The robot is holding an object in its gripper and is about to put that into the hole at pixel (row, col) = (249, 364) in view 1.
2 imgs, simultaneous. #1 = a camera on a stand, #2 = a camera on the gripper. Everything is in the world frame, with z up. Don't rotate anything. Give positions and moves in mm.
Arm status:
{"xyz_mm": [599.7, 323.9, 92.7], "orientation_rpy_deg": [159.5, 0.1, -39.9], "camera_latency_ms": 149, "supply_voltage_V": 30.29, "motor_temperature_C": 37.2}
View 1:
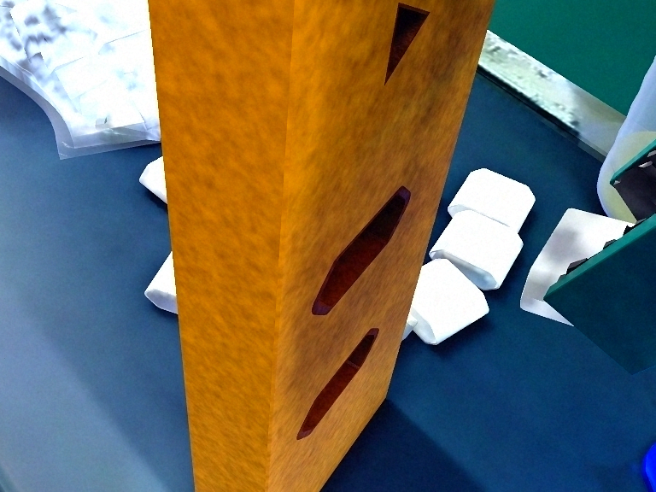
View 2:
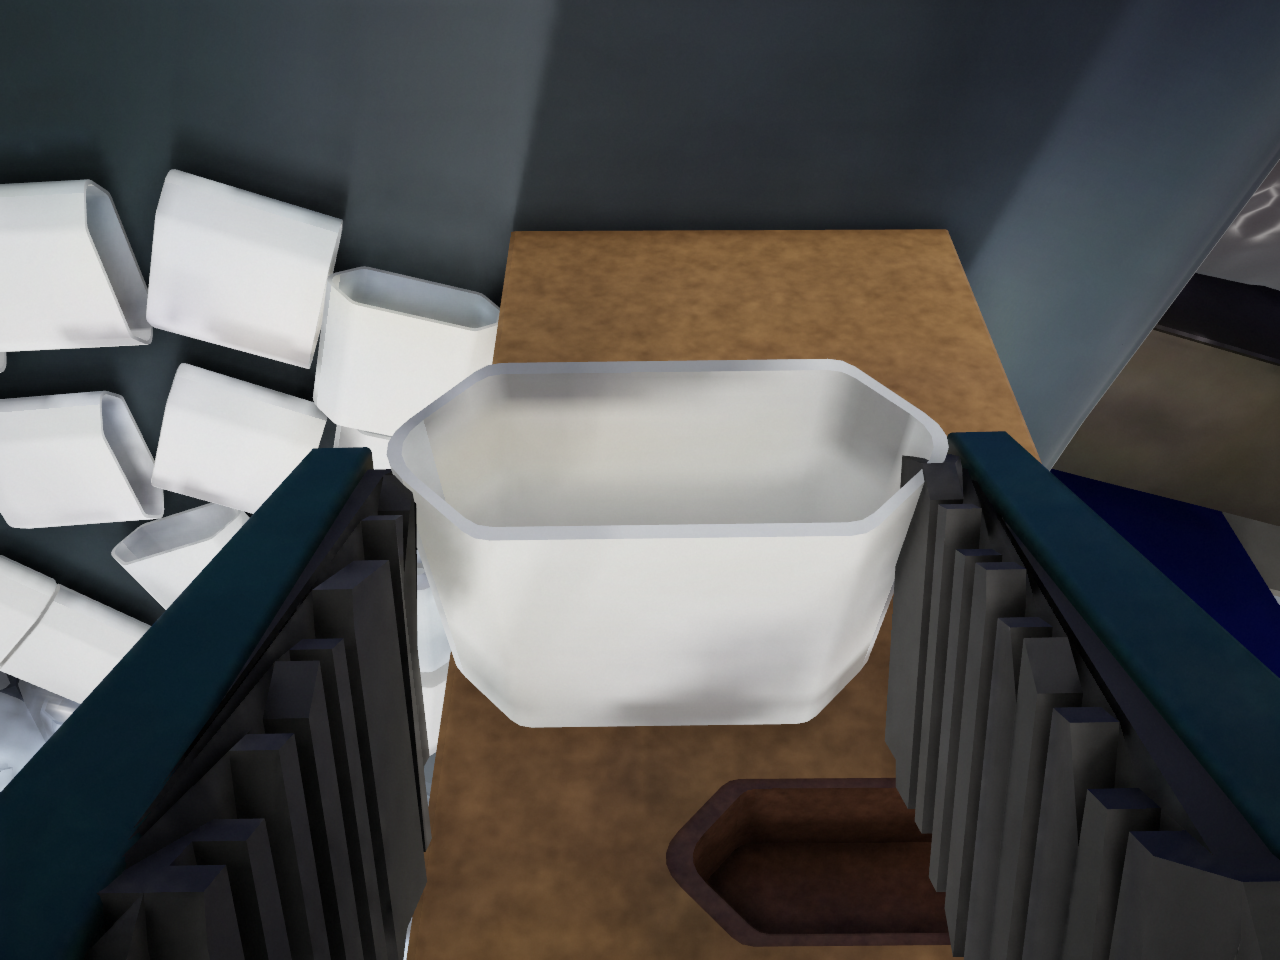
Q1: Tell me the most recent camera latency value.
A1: 149 ms
